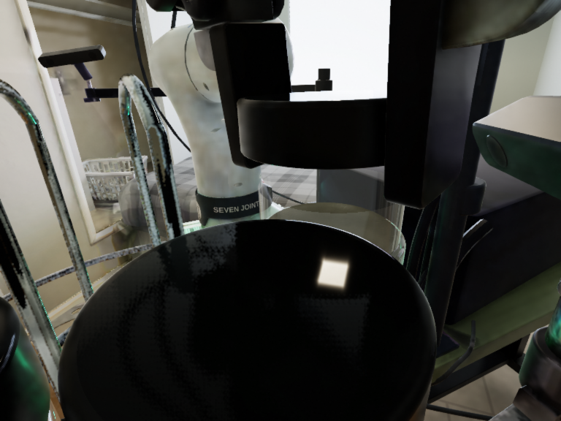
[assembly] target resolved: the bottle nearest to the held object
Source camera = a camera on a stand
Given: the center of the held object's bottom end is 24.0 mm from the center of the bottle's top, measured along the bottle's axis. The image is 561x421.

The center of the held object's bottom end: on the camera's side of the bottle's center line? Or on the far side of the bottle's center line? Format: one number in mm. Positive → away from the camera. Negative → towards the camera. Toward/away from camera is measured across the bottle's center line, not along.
-2.7
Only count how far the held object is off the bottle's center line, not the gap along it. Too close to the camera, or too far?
Too close.
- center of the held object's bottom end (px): (328, 145)
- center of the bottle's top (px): (327, 225)
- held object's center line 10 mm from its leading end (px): (329, 104)
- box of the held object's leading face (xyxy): [241, 131, 424, 170]
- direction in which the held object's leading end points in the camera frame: [0.04, 0.92, 0.40]
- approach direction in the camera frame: [0.03, 0.92, 0.39]
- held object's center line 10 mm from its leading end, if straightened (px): (330, 104)
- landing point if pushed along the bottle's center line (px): (326, 229)
